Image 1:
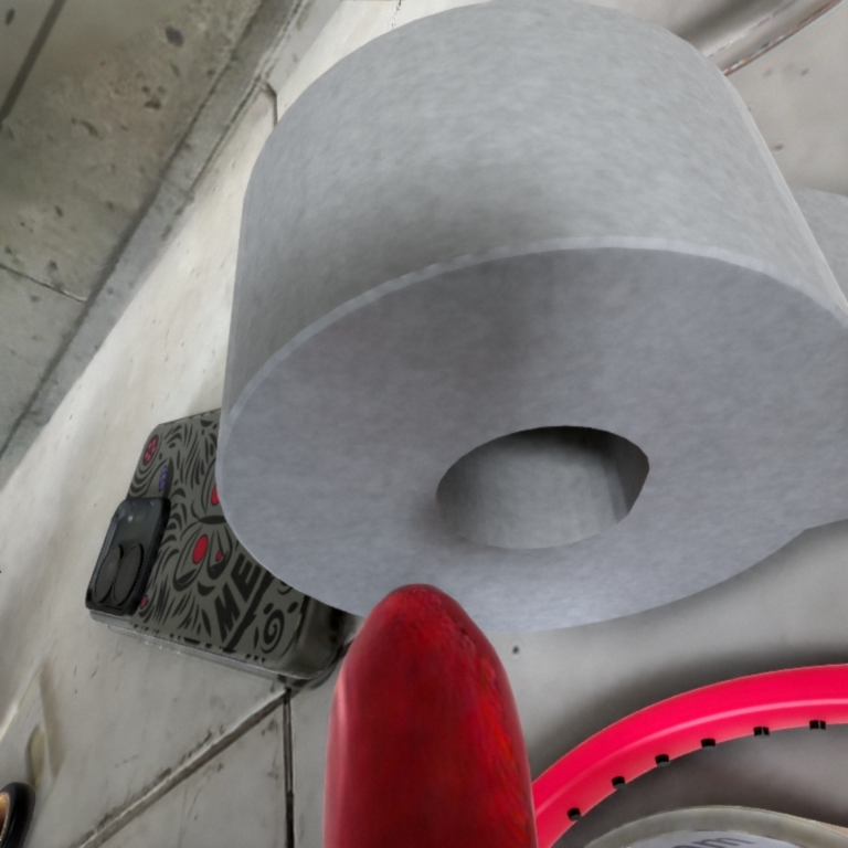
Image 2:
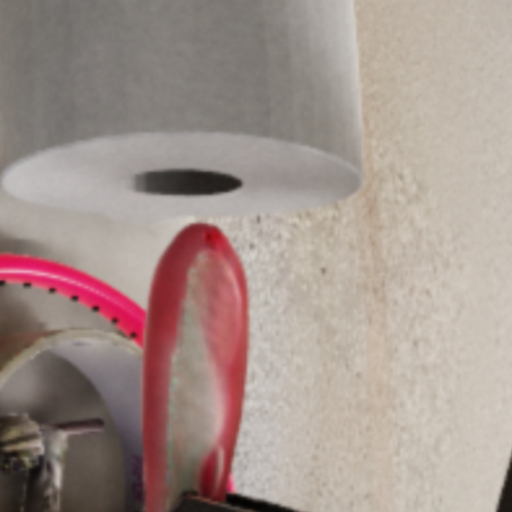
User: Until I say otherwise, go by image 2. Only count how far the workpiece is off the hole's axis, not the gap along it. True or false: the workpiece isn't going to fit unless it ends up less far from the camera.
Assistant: False

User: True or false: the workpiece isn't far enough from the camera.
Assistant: True

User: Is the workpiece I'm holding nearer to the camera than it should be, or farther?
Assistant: It's nearer than it should be.

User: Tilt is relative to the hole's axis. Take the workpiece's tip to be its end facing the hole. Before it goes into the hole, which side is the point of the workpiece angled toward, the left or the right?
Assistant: It's angled toward the right.

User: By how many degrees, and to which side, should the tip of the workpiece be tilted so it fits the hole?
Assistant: 4° to the left

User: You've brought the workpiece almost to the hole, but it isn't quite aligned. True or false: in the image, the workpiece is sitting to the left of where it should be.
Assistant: False

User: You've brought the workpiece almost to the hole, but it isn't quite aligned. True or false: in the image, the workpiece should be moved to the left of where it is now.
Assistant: True

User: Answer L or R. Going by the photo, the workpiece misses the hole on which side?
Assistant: R
